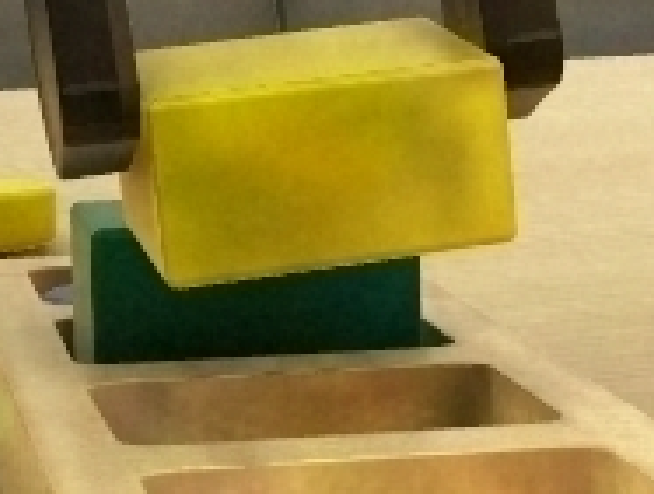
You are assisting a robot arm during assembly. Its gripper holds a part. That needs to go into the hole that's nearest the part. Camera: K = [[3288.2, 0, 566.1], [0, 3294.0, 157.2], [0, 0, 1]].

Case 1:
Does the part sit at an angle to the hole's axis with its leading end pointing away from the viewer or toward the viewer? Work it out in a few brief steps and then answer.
If it were straight, the part would be seen about 84° from end-on
It's seen about 78° from end-on
Its upper end leans 84 - 78 = 6° toward the viewer, so its leading end points away from the viewer
=> away

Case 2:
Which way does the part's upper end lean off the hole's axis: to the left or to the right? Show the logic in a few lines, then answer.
Leading end at [315, 234]
10 mm back along its center line: [304, 128]
If it were straight, that would be at [312, 127]
The difference has a component of 8.0 px to the left
At about 10.87 px/mm, that's 8.0 / 10.87 = 0.7 mm
Its upper end leans asin(0.7 / 10) = 4° that way, so its leading end points to the right
=> left

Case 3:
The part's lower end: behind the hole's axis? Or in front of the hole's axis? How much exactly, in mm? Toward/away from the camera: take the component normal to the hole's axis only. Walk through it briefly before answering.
Leading end at [315, 234], hole at [316, 400]
Gap along the axis ≈ 15.4 mm
Pushed straight in, it lands at [320, 400]
Its miss has a component of 0.7 px away from the viewer
Scale that way ≈ 1.68 px/mm
Offset = 0.7 / 1.68 = 0.4 mm
=> 0.4 mm behind

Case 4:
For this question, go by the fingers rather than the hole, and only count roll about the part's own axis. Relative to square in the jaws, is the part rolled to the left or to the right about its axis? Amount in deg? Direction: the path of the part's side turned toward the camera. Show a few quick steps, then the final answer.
Across its leading end, its midline runs from [144, 258] to [481, 211]
Square in the fingers, that would run from [144, 258] to [482, 212]
So it's rolled about 1° to the right
=> 1° right

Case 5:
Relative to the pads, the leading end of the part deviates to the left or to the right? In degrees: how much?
0°
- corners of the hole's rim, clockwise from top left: [83, 382], [486, 360], [572, 421], [118, 448]
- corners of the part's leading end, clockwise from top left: [124, 227], [445, 183], [521, 243], [167, 293]
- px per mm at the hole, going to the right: 10.8
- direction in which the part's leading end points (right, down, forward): [0.09, 0.98, 0.18]
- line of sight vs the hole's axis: 81°
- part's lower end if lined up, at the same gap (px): [311, 235]
